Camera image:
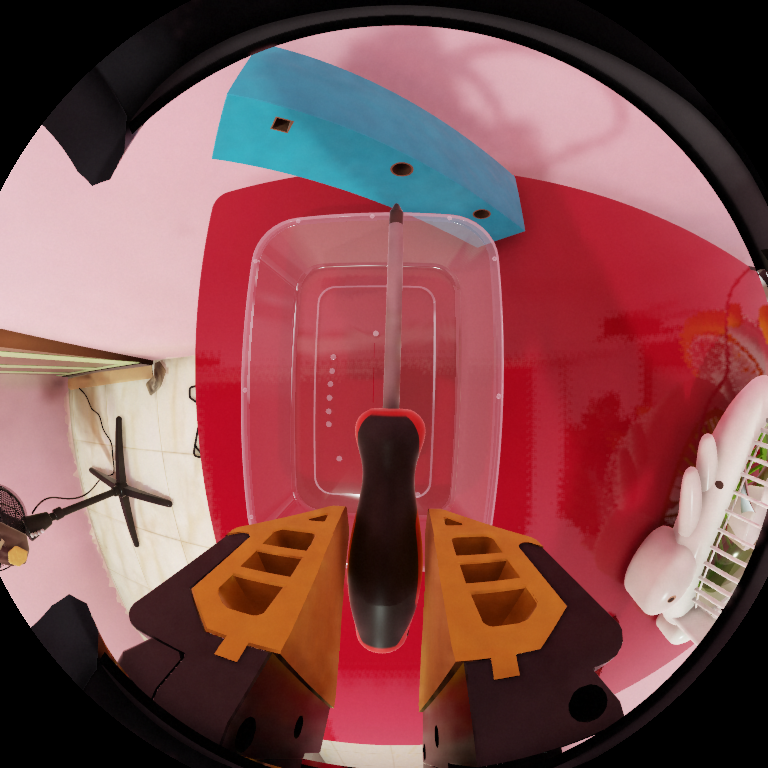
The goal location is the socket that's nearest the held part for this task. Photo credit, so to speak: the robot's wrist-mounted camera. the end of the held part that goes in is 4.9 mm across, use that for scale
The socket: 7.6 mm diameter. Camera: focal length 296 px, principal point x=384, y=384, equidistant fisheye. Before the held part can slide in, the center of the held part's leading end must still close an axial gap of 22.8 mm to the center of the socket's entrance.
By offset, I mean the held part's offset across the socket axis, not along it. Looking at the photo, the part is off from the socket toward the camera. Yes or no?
Yes

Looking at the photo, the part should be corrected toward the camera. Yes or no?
No

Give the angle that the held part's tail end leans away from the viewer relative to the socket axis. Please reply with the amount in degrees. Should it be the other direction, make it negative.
-1

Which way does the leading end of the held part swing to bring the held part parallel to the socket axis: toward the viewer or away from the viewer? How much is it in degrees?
Toward, 1°
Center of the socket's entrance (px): x=401, y=169
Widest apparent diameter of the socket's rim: 19 px
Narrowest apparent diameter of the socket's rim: 12 px
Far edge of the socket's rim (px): x=401, y=175
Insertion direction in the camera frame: [0.02, -1.00, 0.01]
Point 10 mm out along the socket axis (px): x=401, y=187
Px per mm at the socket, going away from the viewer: 1.6
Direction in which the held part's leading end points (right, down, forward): [0.03, -1.00, 0.02]
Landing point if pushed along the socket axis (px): x=397, y=158
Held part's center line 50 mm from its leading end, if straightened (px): x=394, y=346
